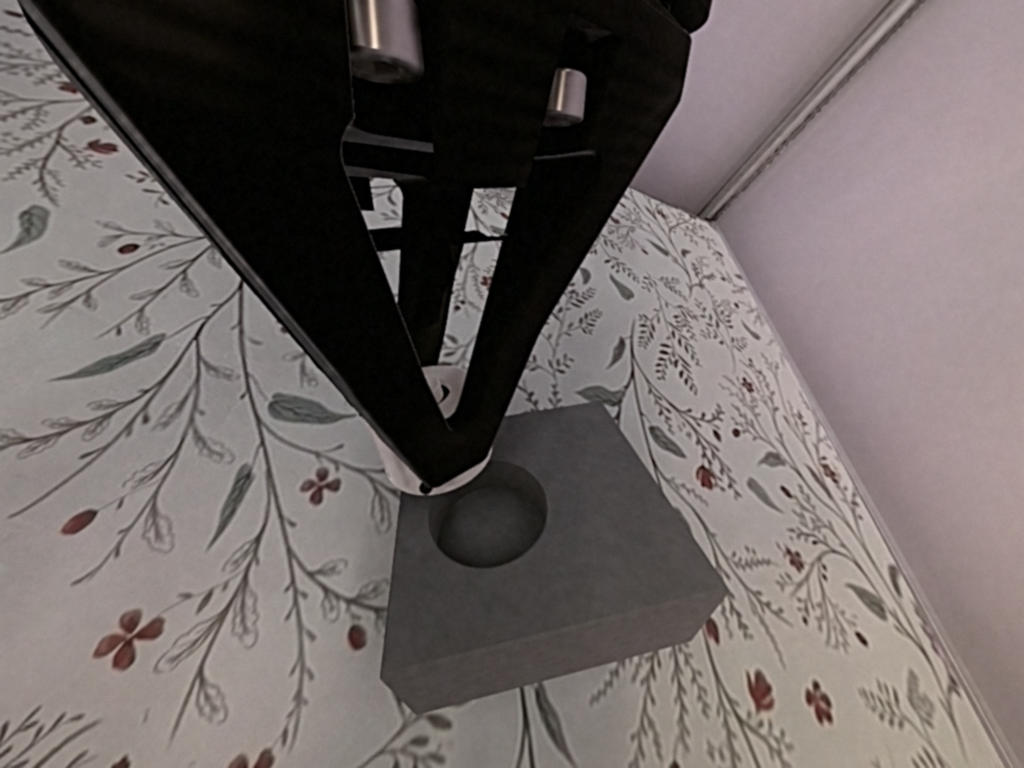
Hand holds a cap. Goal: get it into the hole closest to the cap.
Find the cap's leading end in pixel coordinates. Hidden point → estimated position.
[440, 450]
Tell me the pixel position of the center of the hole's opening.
[488, 506]
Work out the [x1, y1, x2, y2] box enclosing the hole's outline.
[428, 460, 547, 567]
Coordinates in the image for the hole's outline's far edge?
[476, 462]
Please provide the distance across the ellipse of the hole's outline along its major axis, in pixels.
121
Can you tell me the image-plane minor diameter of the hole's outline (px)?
105
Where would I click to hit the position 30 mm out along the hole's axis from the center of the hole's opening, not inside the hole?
[473, 412]
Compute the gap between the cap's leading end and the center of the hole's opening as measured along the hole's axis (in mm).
6.1
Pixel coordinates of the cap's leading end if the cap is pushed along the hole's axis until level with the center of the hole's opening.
[444, 465]
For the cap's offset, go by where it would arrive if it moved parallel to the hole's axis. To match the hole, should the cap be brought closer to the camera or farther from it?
Closer
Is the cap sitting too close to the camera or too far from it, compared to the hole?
Too far
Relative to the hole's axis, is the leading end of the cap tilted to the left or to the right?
right
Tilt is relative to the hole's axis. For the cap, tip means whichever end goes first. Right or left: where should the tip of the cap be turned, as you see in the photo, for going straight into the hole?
left
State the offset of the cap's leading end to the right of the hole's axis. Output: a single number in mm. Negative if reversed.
-8.8
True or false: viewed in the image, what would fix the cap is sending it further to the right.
True
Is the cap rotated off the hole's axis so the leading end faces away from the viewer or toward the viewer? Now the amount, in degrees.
2° toward
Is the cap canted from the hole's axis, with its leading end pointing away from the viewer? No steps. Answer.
no
